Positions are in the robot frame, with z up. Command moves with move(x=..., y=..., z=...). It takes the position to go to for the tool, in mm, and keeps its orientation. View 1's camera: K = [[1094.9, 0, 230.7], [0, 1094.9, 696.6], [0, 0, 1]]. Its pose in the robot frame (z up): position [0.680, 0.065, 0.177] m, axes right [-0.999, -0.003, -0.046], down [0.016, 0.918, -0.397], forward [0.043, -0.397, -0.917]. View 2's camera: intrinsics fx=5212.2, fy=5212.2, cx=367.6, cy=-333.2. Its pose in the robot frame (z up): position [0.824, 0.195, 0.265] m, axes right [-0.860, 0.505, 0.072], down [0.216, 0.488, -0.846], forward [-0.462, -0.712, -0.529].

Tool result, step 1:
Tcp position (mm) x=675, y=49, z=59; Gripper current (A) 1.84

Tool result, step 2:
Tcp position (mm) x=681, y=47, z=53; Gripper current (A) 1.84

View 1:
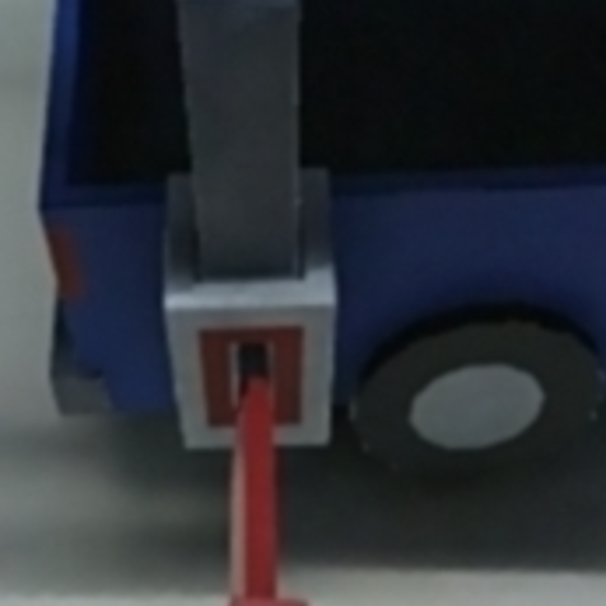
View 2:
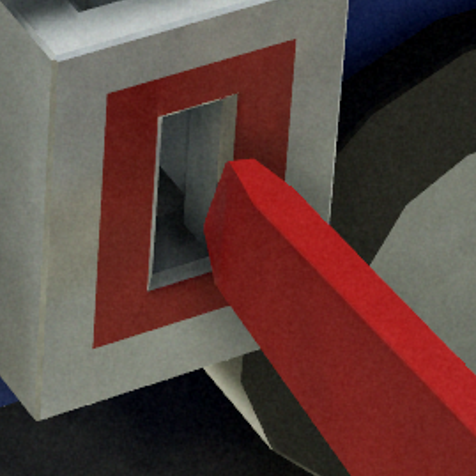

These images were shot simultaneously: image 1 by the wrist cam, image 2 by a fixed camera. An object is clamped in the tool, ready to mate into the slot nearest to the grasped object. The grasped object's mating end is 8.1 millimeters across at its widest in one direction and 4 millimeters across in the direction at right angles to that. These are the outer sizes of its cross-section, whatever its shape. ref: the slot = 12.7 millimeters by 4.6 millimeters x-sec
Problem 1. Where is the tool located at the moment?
x=681, y=47, z=53

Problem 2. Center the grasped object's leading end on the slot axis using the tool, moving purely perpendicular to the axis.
move(x=681, y=47, z=50)

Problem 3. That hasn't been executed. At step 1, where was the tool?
x=675, y=49, z=59
